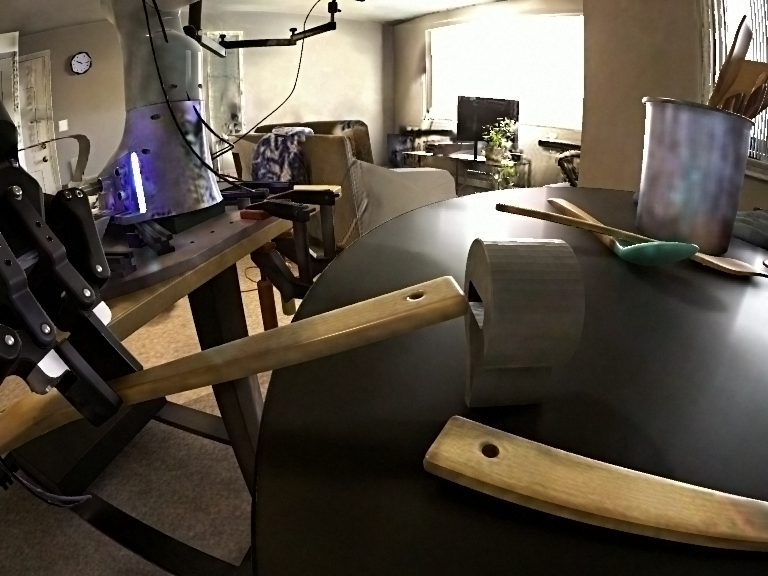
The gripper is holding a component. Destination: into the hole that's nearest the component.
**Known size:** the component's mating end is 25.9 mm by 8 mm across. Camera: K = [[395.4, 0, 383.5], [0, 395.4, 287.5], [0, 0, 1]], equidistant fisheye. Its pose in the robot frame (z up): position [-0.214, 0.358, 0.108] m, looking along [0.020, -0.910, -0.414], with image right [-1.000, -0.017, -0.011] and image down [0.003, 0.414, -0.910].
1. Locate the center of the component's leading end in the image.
(461, 292)

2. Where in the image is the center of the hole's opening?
(475, 303)

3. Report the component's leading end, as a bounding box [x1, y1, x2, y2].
[452, 274, 472, 311]

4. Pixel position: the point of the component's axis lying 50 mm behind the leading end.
(331, 333)

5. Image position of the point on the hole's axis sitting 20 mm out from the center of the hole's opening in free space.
(420, 303)

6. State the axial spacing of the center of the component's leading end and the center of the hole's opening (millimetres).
5 mm

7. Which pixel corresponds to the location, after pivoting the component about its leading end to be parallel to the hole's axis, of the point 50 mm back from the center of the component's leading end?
(324, 292)

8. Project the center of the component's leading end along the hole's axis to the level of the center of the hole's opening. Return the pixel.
(474, 292)

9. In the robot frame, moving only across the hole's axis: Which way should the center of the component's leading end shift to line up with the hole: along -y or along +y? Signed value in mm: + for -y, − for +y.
-2

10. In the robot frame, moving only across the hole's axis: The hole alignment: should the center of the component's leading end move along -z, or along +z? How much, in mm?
-z, 3 mm

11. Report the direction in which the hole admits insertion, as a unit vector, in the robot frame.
[-1.00, 0.00, 0.00]

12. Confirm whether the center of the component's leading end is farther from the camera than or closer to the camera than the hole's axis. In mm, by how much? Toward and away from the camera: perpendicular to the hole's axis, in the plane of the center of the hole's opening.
Farther, 1 mm

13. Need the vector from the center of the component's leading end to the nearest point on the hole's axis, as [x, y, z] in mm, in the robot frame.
[0.0, 2.4, -3.2]

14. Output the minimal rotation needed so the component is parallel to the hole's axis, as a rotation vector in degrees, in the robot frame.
[0, -16, -7]
